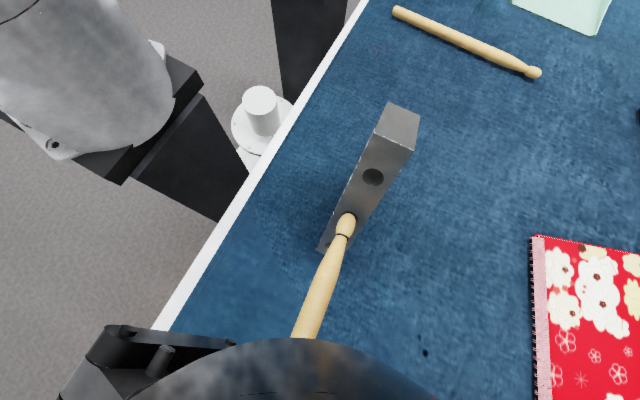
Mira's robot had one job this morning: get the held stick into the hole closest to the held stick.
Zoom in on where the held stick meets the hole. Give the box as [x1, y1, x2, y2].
[290, 160, 390, 260]
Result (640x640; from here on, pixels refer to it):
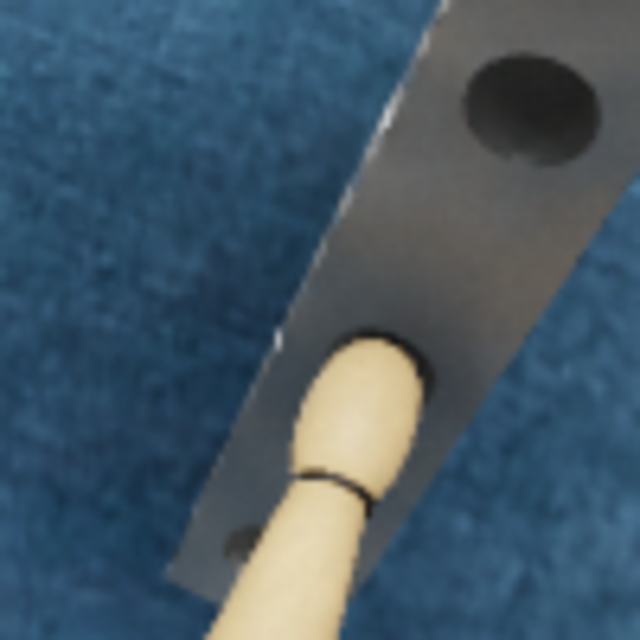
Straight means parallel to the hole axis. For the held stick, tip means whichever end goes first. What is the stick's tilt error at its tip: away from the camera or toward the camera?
The tip is off by 14.9° toward the camera.
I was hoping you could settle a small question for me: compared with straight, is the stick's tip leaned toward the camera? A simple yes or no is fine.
Yes
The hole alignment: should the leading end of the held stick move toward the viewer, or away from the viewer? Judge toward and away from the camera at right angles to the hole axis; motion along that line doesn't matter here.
Away
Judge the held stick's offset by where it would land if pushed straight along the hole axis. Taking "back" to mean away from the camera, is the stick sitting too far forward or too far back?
too far forward
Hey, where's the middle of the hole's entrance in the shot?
[380, 372]
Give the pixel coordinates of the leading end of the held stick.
[386, 348]
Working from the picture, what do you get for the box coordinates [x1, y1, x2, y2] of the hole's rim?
[325, 329, 436, 413]
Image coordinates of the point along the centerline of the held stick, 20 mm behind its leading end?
[335, 482]
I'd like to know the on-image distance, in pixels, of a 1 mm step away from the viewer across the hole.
5.1
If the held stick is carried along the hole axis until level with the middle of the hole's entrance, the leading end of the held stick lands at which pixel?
[395, 324]
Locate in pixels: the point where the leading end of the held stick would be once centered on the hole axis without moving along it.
[370, 396]
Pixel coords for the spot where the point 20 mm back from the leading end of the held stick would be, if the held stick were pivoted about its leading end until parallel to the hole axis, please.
[342, 460]
